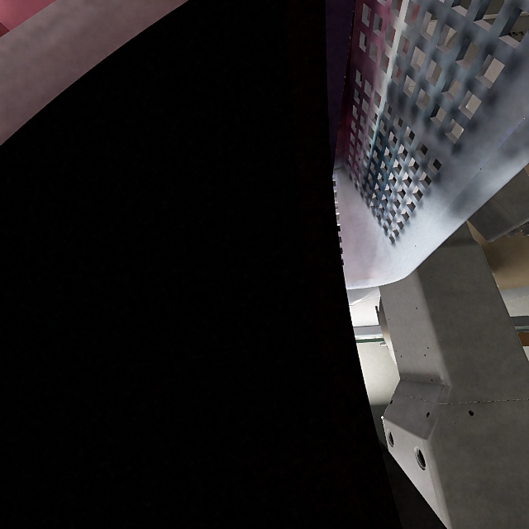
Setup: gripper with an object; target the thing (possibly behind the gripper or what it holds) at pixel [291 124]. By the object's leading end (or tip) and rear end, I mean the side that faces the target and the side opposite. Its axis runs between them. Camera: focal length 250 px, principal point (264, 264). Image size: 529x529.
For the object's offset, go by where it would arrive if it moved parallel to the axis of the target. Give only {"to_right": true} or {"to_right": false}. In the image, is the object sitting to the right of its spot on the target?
{"to_right": false}
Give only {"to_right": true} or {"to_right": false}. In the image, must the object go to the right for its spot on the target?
{"to_right": true}
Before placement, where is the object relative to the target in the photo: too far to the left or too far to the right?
It's too far to the left.
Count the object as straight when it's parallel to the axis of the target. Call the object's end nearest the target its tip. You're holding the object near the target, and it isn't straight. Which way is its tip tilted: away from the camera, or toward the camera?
away
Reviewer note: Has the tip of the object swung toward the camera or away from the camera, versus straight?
The tip has swung 7° away from the camera.
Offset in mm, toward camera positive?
-19 mm
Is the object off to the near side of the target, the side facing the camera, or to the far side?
far
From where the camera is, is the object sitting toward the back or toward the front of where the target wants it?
back
